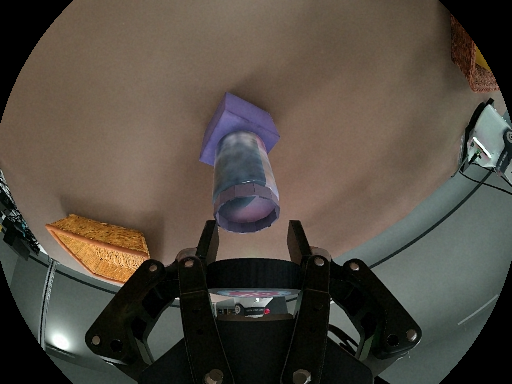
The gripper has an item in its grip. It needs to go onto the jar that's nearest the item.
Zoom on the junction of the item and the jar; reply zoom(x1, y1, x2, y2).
zoom(170, 140, 350, 320)
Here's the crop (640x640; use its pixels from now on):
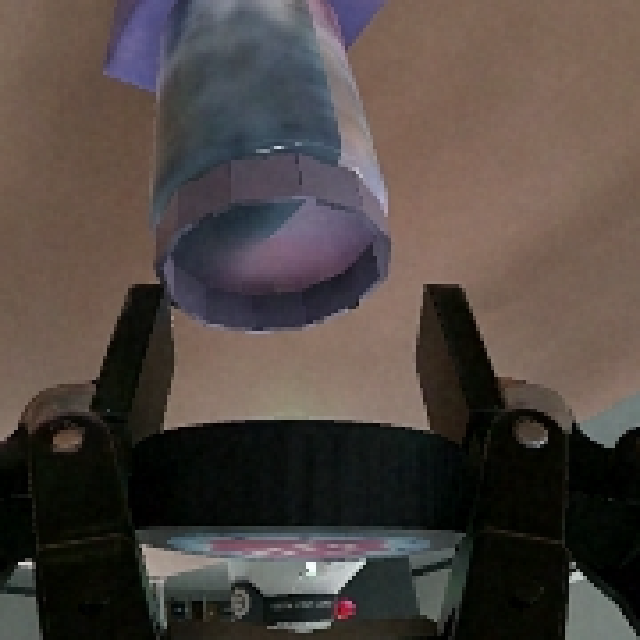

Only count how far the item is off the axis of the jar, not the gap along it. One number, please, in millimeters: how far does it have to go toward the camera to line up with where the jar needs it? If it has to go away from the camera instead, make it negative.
-2.6 mm

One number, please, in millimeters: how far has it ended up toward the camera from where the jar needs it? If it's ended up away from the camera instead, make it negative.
+2.6 mm

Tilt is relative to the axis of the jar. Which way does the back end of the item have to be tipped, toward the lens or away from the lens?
Toward the lens

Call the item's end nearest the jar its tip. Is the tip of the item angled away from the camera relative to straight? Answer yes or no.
no

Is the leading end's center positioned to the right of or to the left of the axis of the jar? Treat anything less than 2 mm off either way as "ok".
ok

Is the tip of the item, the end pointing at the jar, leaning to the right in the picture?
Yes

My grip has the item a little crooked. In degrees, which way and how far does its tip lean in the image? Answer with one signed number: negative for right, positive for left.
-7°
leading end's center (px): [298, 465]
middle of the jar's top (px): [276, 274]
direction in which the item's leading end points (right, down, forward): [0.00, -0.79, 0.61]
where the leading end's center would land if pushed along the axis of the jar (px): [274, 266]
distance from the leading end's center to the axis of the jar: 2.6 mm
